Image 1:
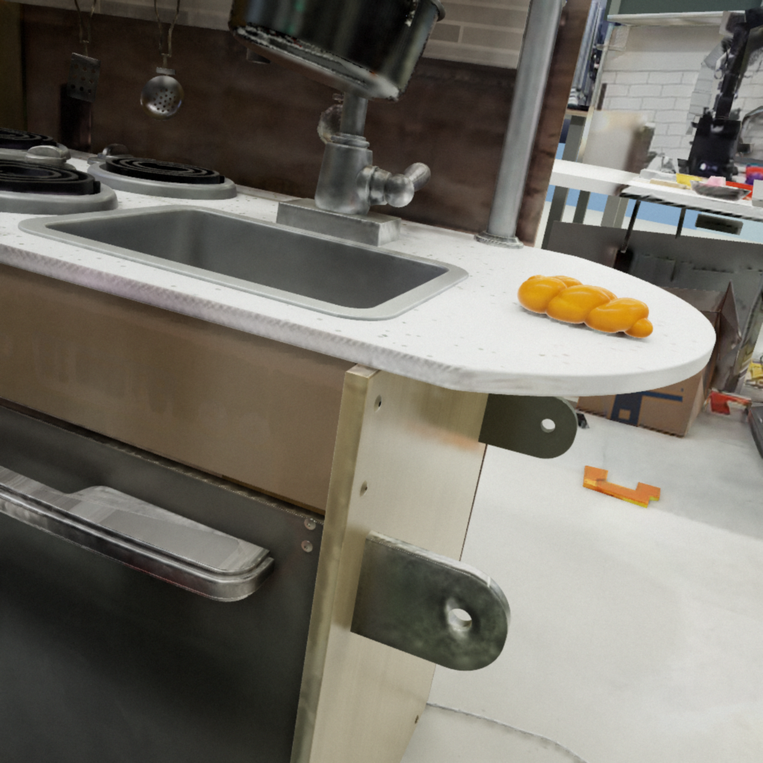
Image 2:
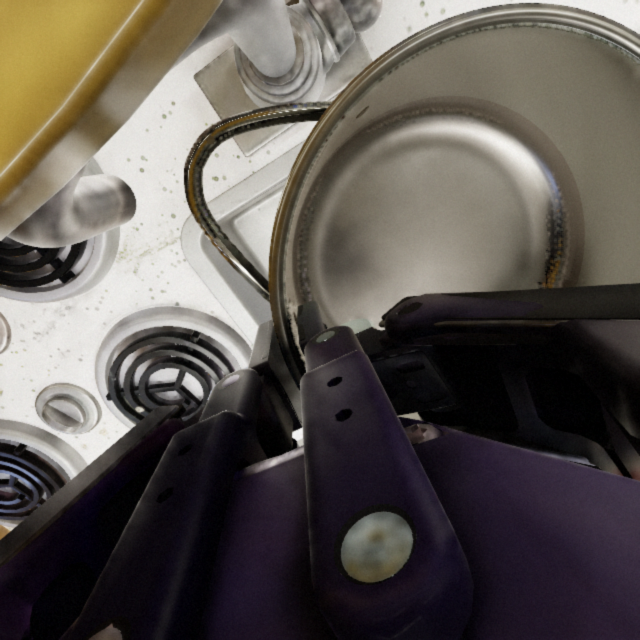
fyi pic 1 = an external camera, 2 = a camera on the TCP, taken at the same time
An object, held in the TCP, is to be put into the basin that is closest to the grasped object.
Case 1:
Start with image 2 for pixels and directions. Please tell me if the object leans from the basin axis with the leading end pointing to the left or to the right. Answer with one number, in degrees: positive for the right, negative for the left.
-3
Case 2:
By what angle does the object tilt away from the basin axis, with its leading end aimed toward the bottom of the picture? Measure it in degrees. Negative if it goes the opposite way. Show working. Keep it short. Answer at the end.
Leading end at [427, 258]
50 mm back along its center line: [485, 272]
If it were straight, that would be at [471, 307]
The difference has a component of 33.5 px toward the top of the picture
At about 3.05 px/mm, that's 33.5 / 3.05 = 11.0 mm
Its rear end leans asin(11.0 / 50) = 13° that way, so its leading end points toward the bottom of the picture
Answer: 13
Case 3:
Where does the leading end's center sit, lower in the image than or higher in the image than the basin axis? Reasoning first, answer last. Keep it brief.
Leading end at [427, 258], basin at [385, 252]
Gap along the axis ≈ 111.5 mm
Pushed straight in, it lands at [382, 209]
Its miss has a component of 42.8 px toward the top of the picture
Scale that way ≈ 1.41 px/mm
Offset = 42.8 / 1.41 = 30.4 mm
Answer: Higher
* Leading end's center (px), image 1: [314, 73]
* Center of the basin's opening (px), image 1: [259, 247]
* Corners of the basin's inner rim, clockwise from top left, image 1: [32, 223], [192, 206], [455, 268], [364, 311]
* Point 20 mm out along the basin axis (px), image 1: [262, 217]
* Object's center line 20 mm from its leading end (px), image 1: [324, 41]
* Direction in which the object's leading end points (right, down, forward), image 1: [-0.35, 0.90, 0.26]
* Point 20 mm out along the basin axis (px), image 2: [390, 260]
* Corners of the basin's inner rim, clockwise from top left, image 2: [191, 237], [500, 40], [567, 266], [308, 393]
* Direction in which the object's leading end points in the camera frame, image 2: [-0.08, -0.24, 0.97]
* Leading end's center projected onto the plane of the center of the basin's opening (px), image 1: [295, 246]
